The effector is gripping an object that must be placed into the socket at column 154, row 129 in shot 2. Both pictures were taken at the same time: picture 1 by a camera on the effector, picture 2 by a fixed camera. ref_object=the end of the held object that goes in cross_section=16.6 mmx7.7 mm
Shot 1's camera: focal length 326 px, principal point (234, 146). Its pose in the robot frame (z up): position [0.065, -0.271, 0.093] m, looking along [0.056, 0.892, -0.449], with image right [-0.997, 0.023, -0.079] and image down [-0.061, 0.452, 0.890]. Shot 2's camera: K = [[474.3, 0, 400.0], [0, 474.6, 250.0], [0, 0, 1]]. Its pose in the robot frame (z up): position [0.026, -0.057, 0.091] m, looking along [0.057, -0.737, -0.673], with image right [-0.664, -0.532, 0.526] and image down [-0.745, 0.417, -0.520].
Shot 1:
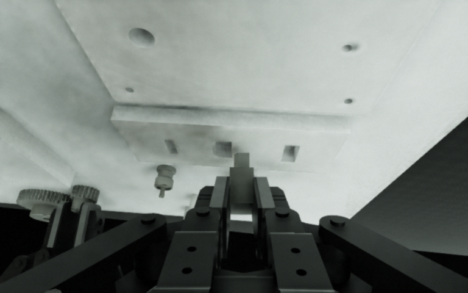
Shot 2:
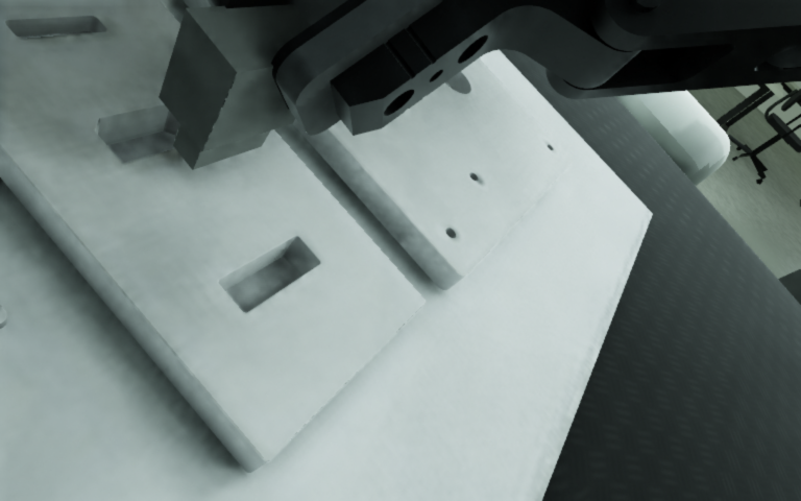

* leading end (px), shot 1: (241, 159)
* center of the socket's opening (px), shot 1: (222, 149)
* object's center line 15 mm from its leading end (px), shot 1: (241, 186)
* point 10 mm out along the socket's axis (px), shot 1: (220, 166)
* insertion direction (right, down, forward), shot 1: [0.08, -0.89, 0.45]
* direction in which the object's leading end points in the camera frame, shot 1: [0.02, -0.90, 0.44]
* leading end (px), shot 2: (217, 141)
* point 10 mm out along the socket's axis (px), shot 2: (163, 91)
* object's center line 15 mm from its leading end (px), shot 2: (242, 87)
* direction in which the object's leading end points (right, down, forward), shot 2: [-0.56, 0.47, 0.68]
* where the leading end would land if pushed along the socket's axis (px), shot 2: (208, 165)
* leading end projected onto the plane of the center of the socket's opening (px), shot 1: (242, 147)
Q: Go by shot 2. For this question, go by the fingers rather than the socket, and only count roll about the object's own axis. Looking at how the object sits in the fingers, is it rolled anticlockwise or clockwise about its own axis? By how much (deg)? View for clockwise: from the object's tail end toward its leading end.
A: 0°
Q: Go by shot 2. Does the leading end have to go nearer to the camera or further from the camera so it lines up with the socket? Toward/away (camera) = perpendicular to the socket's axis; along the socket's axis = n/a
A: further
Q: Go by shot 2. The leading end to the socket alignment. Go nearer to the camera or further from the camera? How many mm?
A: 4.4 mm further
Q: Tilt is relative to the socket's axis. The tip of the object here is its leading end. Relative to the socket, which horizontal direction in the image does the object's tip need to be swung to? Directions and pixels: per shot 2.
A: Right
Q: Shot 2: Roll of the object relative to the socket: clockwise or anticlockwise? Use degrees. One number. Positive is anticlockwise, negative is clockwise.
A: 0
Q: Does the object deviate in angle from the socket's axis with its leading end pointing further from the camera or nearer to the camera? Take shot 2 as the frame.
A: further
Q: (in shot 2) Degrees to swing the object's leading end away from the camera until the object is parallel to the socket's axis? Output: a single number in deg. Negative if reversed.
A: -3
